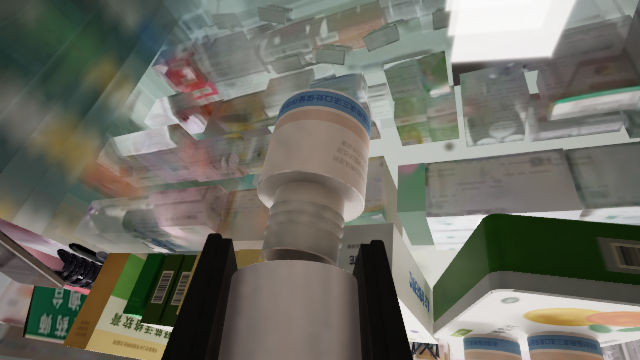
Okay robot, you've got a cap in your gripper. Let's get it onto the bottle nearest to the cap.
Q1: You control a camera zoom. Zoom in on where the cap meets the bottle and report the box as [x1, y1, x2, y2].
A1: [180, 170, 370, 360]
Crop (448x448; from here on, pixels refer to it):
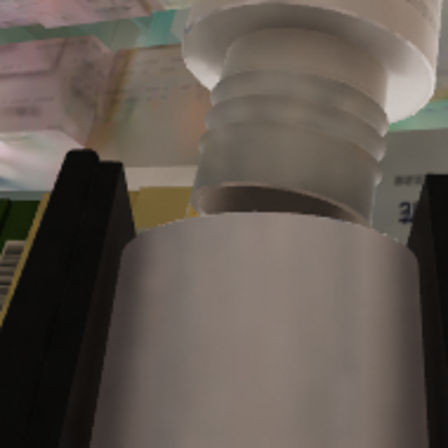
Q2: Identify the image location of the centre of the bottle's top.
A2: (279, 217)
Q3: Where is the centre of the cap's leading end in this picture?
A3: (271, 266)
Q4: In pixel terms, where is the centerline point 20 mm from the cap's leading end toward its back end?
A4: (262, 428)
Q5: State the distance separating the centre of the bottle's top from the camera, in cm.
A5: 11.5 cm
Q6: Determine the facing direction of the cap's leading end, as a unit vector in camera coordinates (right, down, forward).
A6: [0.01, -0.82, 0.58]
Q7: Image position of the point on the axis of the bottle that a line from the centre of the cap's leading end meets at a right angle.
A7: (270, 266)
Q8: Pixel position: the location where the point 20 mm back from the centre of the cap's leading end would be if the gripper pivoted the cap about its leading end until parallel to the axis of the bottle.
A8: (241, 428)
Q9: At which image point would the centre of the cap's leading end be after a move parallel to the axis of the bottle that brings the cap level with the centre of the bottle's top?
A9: (280, 217)
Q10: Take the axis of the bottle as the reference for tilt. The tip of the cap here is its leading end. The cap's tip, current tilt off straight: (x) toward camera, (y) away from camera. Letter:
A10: y
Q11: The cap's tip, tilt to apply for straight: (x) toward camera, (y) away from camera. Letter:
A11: x
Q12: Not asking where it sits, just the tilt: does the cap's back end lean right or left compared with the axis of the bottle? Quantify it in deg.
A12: Right, 7°
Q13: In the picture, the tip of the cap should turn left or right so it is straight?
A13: right
